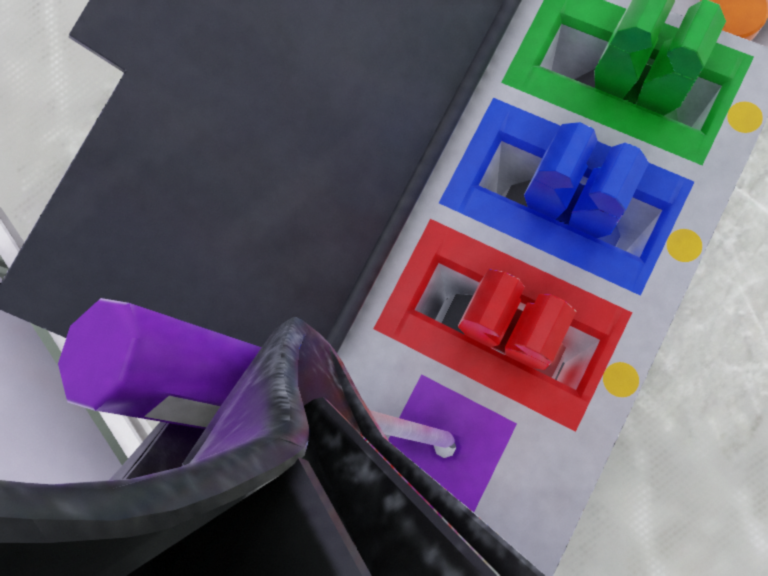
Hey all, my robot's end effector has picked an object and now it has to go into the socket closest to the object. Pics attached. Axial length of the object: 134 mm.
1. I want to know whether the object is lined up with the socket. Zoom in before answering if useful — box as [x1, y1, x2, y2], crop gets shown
[410, 400, 510, 500]
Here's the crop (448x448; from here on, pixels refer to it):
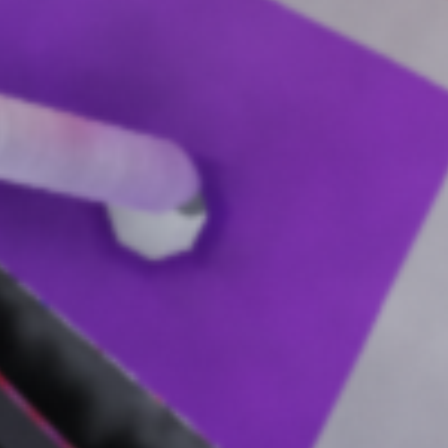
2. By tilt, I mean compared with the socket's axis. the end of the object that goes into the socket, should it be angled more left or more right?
left
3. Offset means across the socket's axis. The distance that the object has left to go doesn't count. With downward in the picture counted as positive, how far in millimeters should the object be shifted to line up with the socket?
+2 mm
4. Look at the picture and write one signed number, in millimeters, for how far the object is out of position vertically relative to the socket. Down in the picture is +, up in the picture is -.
-2 mm
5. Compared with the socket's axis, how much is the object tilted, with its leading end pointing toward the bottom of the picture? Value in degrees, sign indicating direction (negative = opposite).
7.2
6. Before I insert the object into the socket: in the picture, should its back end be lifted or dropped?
Dropped
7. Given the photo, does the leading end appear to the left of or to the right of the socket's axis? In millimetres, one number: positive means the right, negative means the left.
2
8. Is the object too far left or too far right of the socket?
right
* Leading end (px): (183, 182)
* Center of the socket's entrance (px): (155, 209)
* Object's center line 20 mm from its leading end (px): (54, 150)
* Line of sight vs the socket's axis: 3.2 degrees
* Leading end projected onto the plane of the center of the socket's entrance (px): (185, 181)
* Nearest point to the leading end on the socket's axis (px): (152, 211)
